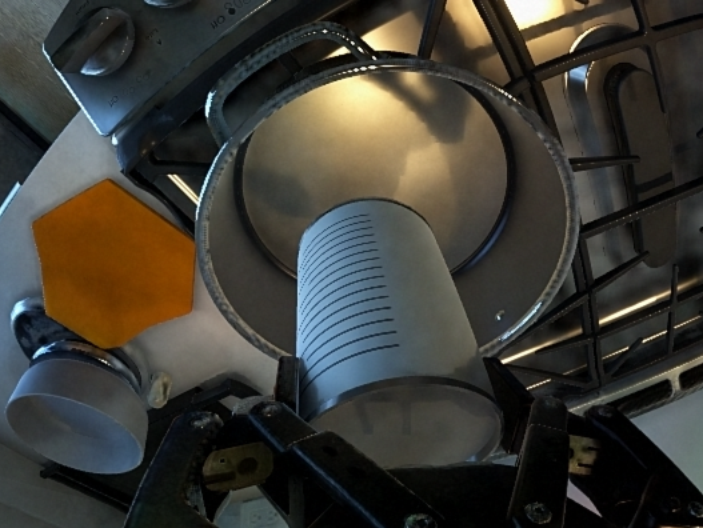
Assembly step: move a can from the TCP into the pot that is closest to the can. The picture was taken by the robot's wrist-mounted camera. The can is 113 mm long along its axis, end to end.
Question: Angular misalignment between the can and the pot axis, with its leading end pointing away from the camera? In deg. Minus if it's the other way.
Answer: 0.5

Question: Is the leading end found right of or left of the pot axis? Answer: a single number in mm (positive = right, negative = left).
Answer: -14.9

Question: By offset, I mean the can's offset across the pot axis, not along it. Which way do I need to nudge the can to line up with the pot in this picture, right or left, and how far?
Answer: Right, 14.9 mm

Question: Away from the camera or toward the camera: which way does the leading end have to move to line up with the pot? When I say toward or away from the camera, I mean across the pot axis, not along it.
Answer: Away

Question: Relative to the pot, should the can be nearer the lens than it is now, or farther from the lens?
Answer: Farther

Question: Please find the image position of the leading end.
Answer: (368, 259)

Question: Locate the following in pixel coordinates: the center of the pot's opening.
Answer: (396, 262)

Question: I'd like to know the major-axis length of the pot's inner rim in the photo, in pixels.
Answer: 370

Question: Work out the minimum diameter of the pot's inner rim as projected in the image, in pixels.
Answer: 306

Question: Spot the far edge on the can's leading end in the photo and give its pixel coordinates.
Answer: (379, 310)

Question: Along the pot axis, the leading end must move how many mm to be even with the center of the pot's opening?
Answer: 8.8 mm

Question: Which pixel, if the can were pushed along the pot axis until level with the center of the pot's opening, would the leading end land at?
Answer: (366, 250)
